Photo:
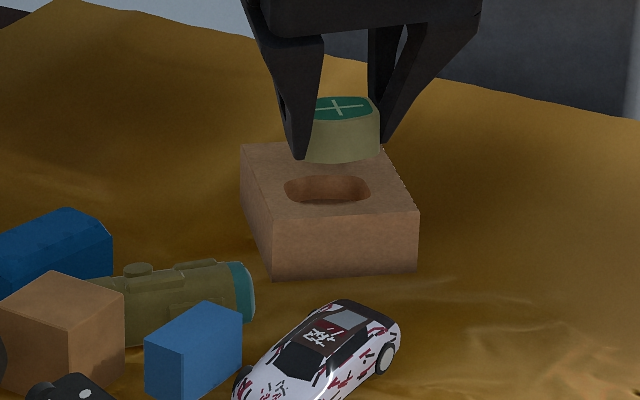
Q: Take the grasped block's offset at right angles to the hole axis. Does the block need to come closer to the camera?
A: Yes.

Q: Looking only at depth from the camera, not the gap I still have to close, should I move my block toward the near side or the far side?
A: Toward the near side.

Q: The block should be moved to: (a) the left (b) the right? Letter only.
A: a

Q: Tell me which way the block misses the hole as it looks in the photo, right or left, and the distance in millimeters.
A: Right, 2.8 millimeters

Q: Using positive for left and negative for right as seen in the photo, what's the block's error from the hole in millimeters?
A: -2.8 mm

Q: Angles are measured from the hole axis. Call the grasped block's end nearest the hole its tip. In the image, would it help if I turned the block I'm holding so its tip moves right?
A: No

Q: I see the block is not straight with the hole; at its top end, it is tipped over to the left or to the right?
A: It is tipped to the left.

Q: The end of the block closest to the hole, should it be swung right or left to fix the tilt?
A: It should be swung left.
